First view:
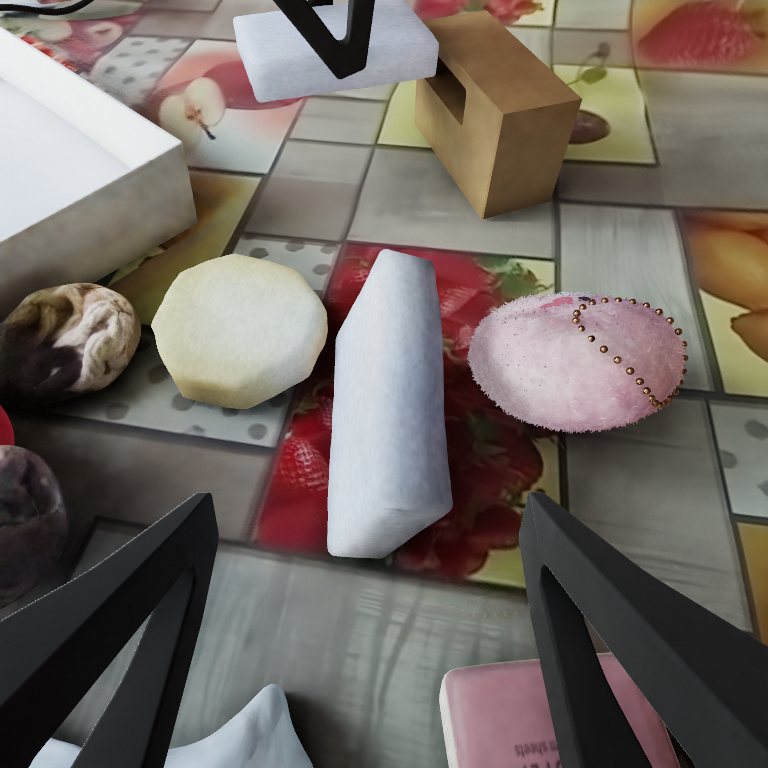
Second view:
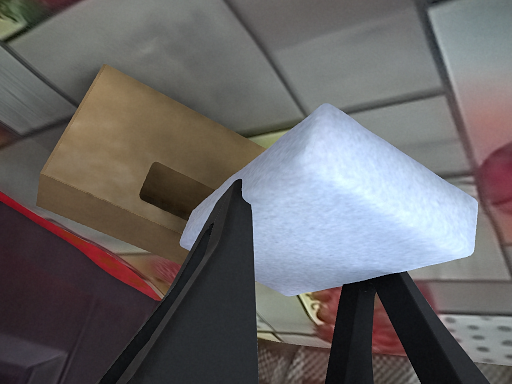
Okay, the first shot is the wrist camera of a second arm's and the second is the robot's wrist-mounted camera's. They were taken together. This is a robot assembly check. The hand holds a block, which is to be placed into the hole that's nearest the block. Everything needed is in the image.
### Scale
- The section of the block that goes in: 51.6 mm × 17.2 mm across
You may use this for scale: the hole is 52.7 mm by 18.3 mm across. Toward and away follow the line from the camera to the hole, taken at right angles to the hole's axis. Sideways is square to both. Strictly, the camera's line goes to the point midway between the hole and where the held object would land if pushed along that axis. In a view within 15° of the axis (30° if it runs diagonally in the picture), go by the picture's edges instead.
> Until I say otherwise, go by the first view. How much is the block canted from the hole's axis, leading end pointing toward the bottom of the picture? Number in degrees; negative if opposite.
+1

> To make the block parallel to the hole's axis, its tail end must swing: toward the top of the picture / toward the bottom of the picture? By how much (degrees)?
down, 1 degree

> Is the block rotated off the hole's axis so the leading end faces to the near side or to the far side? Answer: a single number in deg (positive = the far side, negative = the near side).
0

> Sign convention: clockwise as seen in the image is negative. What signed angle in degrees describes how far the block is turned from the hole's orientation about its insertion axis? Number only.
-2
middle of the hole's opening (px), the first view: (443, 83)
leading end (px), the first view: (420, 35)
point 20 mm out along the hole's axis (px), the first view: (407, 89)
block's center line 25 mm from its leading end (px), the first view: (373, 41)
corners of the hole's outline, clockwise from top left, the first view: (425, 41), (467, 89), (462, 127), (423, 77)
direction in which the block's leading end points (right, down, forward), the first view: [0.94, -0.26, 0.20]
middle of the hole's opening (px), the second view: (204, 206)
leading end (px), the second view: (241, 254)
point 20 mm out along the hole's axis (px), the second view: (223, 190)
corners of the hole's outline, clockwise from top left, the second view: (153, 160), (264, 212), (253, 250), (136, 198)
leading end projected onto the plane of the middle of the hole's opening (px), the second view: (234, 258)
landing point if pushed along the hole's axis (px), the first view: (431, 33)

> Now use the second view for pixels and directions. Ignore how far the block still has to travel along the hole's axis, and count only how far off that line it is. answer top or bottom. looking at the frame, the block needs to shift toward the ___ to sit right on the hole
top

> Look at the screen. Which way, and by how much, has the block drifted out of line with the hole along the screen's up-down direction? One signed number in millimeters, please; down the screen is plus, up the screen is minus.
+20.3 mm
